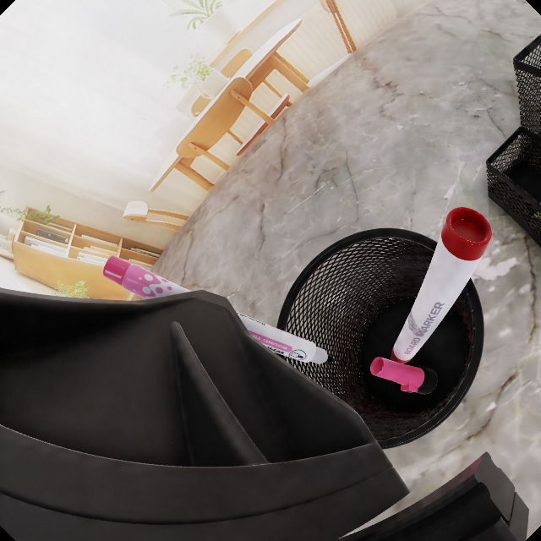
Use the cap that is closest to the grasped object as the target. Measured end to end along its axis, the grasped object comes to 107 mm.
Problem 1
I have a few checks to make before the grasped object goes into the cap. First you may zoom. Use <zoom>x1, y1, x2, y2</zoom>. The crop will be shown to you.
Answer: <zoom>280, 290, 420, 430</zoom>
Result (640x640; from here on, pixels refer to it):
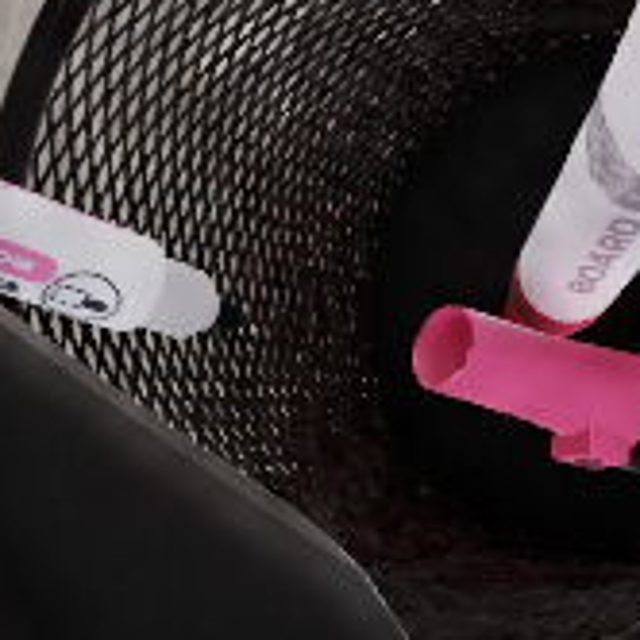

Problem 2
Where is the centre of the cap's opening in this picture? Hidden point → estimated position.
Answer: (442, 346)

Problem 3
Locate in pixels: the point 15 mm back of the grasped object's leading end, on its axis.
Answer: (135, 285)

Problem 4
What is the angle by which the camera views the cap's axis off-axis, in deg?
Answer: 48.8

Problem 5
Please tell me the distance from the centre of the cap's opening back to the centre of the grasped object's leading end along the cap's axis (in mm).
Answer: 28.0

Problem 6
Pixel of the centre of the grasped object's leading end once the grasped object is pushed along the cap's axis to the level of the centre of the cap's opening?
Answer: (431, 383)

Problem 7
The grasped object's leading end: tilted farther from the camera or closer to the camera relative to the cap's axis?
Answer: Farther

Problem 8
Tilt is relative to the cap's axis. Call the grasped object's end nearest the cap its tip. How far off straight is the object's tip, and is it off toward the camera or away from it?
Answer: 8.0°, away from the camera

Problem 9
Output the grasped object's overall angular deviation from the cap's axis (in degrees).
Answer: 8.0
